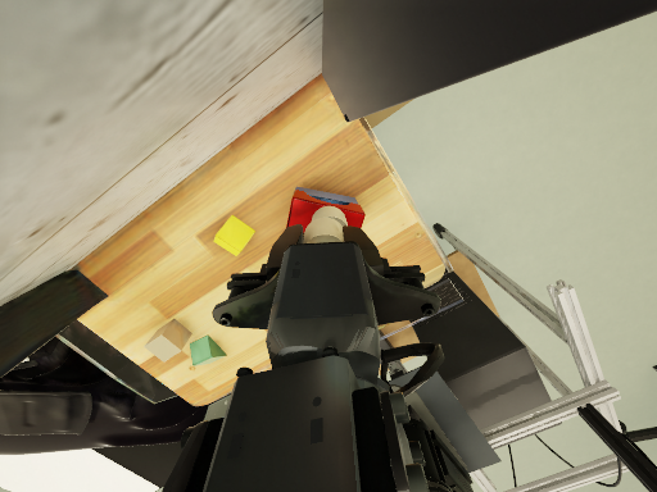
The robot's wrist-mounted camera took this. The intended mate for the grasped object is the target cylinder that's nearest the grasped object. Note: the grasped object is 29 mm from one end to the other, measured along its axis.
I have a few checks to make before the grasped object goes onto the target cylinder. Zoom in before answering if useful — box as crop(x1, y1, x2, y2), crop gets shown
crop(240, 180, 370, 310)
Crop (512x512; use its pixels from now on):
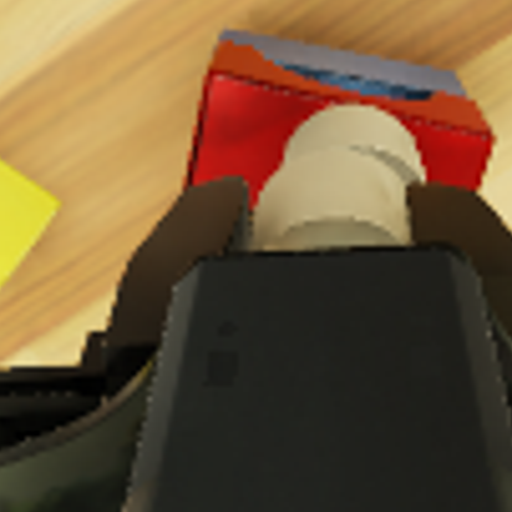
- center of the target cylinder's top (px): (355, 220)
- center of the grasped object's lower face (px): (335, 224)
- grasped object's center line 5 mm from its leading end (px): (335, 236)
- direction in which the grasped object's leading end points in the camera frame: [-0.02, -0.43, 0.90]

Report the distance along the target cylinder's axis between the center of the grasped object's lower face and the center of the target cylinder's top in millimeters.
Can't tell exactly at this size: about 0 to 14 mm. A closer look would settle it.
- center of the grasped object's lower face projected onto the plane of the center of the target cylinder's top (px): (335, 211)
